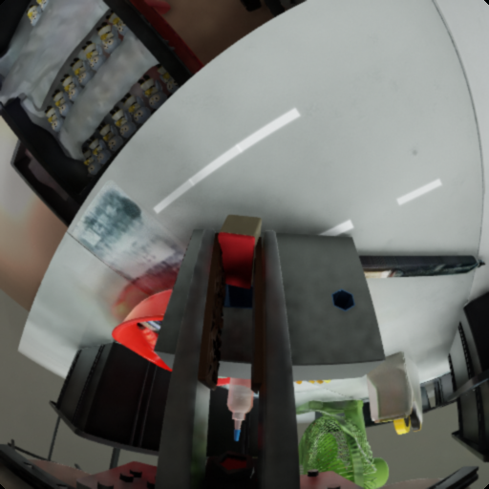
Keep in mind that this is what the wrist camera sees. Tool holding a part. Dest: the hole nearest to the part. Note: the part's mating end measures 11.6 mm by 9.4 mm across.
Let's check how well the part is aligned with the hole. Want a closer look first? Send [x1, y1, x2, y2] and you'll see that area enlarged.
[160, 160, 350, 350]
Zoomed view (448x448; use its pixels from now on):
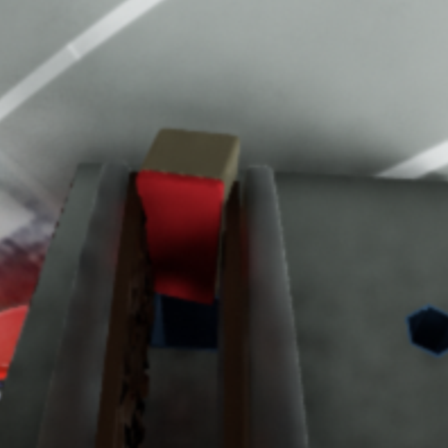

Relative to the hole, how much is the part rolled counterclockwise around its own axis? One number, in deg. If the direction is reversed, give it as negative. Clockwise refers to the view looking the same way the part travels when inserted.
-12

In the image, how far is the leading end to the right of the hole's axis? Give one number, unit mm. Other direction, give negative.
0.2

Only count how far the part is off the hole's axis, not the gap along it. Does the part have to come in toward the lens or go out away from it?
in

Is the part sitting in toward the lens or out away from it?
out

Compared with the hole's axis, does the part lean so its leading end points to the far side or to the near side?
Far side

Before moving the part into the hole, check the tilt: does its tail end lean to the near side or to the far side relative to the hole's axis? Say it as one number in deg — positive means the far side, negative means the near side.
-9

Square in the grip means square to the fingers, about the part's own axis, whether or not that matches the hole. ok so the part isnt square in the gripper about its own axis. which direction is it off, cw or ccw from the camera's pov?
cw

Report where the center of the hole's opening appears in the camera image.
[190, 321]

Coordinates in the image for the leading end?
[190, 278]

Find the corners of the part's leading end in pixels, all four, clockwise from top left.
[169, 249], [226, 264], [212, 308], [152, 292]

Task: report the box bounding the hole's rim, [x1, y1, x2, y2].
[150, 295, 228, 349]

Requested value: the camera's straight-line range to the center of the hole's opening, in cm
10.7 cm

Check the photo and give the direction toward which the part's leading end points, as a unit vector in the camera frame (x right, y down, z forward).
[0.01, 0.61, 0.80]

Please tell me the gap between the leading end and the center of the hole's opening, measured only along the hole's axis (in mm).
9.1 mm

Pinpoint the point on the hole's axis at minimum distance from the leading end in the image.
[189, 293]

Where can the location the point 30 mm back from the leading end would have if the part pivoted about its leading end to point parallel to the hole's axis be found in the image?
[185, 146]

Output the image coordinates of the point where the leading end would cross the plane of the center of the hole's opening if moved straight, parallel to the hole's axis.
[191, 307]
